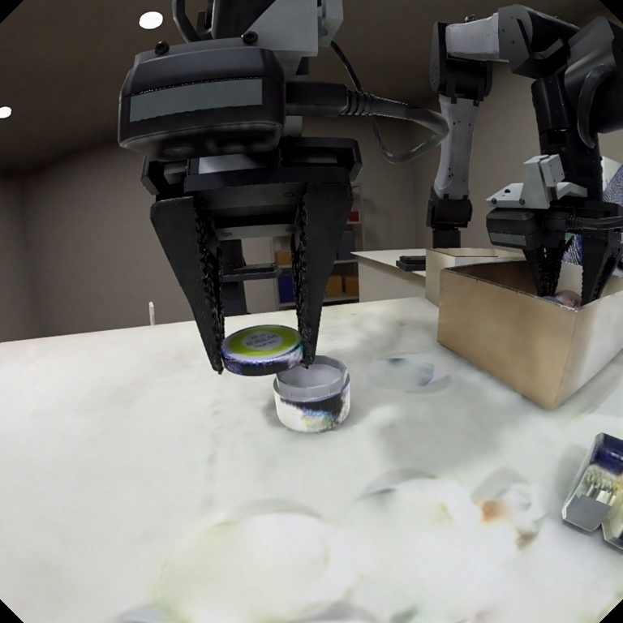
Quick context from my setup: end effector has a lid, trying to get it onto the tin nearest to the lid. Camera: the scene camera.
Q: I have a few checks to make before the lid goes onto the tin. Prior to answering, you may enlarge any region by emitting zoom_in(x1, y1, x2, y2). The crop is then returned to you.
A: zoom_in(140, 280, 410, 550)
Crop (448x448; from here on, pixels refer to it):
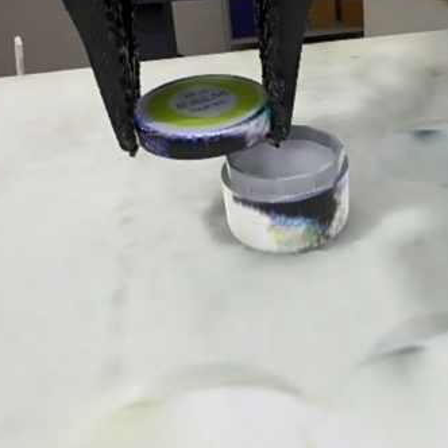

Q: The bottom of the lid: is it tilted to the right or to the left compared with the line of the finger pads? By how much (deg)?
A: 0°

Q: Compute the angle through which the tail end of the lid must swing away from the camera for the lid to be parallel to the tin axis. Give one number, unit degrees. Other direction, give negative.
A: 4

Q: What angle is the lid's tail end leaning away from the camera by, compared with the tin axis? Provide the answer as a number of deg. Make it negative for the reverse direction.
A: -4

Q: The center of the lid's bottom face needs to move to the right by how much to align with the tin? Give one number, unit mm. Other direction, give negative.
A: 22.5

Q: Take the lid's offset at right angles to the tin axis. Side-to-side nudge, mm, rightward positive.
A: 22.5 mm

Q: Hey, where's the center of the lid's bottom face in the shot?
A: (203, 122)

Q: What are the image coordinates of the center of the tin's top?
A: (283, 149)

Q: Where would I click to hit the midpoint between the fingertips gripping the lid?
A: (205, 146)

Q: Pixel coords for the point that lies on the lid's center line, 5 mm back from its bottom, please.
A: (202, 106)

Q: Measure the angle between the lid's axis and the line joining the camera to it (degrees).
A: 62°

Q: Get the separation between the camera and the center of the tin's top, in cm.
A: 14.6 cm

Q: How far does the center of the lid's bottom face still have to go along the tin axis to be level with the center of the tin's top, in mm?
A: 11.4 mm

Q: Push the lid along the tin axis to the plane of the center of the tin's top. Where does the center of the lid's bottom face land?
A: (209, 156)

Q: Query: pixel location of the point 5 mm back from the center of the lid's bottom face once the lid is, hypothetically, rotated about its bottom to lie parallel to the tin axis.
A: (201, 106)

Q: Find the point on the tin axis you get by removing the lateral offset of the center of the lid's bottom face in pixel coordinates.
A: (281, 114)
